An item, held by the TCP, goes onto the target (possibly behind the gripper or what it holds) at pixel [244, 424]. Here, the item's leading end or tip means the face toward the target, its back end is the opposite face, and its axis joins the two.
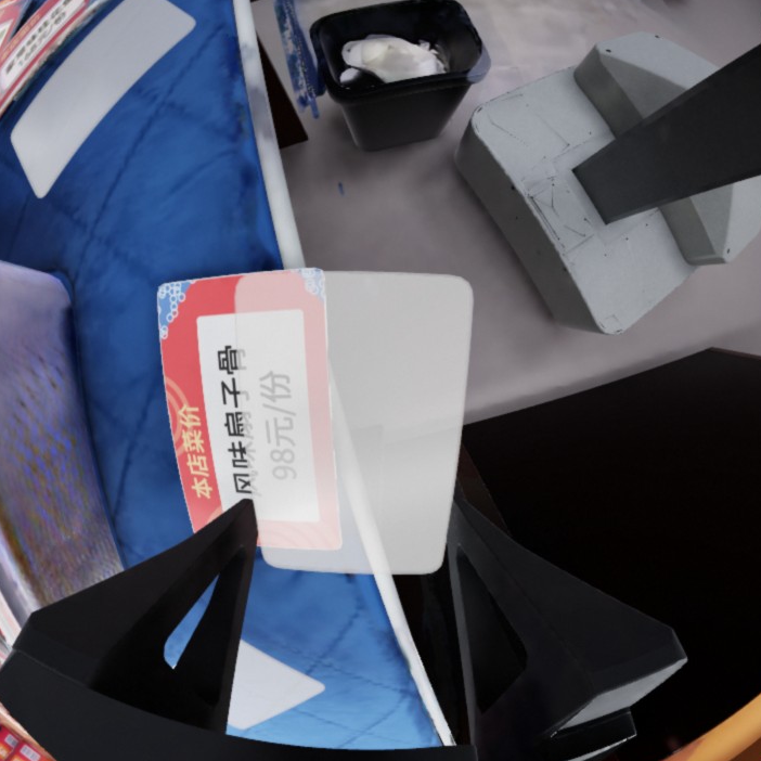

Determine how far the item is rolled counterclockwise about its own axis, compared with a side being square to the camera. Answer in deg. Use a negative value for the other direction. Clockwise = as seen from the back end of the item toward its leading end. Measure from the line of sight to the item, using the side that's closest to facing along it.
7

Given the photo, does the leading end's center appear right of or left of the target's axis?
Right

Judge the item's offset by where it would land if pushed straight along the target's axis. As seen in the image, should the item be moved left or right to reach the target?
Left

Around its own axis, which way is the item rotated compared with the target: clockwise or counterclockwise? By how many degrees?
Clockwise, 4 degrees

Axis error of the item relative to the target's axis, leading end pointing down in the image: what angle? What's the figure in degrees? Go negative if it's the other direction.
-6

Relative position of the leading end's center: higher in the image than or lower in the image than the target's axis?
Lower

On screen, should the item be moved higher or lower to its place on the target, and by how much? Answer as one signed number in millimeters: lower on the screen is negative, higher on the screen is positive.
+4 mm

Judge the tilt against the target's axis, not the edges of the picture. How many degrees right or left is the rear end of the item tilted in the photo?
2° right.

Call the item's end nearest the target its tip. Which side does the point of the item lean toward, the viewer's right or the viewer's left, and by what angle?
The viewer's left, 2°

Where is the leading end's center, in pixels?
(350, 448)

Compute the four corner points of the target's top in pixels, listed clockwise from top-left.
(155, 283), (325, 265), (344, 551), (194, 540)

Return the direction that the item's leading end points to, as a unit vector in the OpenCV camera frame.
[0.00, -0.26, 0.96]

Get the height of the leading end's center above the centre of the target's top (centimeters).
0.6 cm

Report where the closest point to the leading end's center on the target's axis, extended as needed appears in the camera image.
(237, 430)

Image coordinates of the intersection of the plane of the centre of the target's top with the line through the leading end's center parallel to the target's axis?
(352, 441)
